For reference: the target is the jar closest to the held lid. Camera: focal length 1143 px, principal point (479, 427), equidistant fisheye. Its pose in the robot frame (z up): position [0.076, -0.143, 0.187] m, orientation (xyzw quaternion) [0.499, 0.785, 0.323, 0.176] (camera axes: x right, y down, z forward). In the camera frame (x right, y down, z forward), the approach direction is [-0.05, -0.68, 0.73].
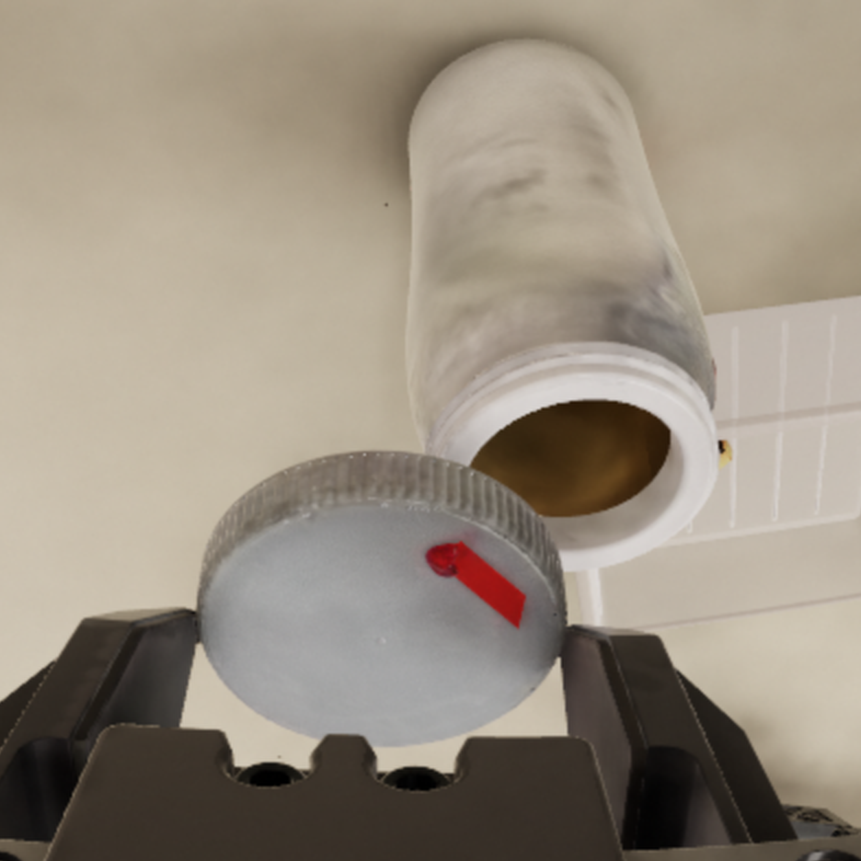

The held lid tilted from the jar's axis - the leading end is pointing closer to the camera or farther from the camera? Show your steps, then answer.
If it were straight, the held lid would be seen about 51° from end-on
It's seen about 45° from end-on
Its rear end leans 51 - 45 = 6° closer to the camera, so its leading end points farther from the camera
Answer: Farther
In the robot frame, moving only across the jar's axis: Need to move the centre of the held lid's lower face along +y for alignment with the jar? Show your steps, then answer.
Move right ≈ 29.2 mm, along [-0.48, 0.88, 0.00]
Move farther from the camera ≈ 1.7 mm, along [0.88, 0.48, 0.00]
y: 29.2 × 0.88 + 1.7 × 0.48 = 26.5 mm
Answer: Yes
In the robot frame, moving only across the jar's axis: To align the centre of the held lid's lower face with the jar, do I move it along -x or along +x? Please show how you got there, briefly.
Move right ≈ 29.2 mm, along [-0.48, 0.88, 0.00]
Move farther from the camera ≈ 1.7 mm, along [0.88, 0.48, 0.00]
x: 29.2 × -0.48 + 1.7 × 0.88 = -12.5 mm
Answer: -x
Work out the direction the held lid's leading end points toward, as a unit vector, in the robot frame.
[0.10, 0.04, -0.99]
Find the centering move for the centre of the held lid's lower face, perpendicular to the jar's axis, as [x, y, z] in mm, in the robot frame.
[-12.6, 26.4, 0.0]
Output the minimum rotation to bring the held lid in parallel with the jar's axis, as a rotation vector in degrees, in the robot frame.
[-2, 6, 0]
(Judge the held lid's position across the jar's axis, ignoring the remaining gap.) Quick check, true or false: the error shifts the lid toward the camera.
True
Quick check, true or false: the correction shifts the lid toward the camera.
False
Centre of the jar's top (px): (575, 483)
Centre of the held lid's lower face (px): (381, 591)
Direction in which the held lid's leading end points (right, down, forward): [-0.05, -0.60, 0.80]
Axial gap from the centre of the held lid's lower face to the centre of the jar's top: 20.0 mm
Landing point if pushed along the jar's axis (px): (383, 488)
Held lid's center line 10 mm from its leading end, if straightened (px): (381, 649)
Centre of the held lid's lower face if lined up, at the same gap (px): (590, 585)
